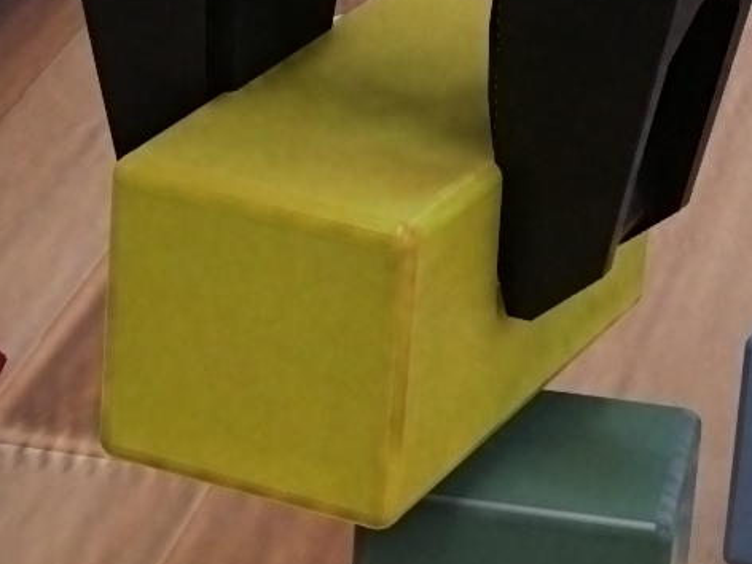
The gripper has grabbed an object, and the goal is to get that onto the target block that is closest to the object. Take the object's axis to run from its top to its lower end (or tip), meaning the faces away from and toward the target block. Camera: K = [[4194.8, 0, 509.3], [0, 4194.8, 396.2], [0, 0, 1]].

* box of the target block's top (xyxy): [351, 365, 707, 530]
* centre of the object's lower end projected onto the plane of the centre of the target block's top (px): (381, 411)
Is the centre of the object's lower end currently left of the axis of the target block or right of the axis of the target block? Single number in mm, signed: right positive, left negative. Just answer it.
-14.5
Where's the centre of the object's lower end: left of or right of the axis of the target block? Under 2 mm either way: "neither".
left
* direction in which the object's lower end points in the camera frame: [-0.08, 0.90, 0.42]
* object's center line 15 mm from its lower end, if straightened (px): (394, 229)
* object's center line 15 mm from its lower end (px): (395, 230)
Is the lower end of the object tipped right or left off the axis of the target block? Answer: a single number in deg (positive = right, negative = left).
0
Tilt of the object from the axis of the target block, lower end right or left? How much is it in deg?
0°
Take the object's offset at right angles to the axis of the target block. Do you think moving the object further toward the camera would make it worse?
No
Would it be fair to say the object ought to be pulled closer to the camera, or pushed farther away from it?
pulled
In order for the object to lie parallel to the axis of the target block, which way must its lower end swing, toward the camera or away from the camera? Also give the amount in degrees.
1° toward
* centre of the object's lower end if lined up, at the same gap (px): (537, 411)
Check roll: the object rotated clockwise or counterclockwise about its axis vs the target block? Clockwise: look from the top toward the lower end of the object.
clockwise
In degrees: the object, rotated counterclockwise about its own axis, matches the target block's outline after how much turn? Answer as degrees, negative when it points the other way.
15
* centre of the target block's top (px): (534, 444)
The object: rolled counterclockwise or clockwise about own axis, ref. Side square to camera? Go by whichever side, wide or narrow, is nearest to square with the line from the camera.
clockwise
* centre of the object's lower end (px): (383, 378)
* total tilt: 1°
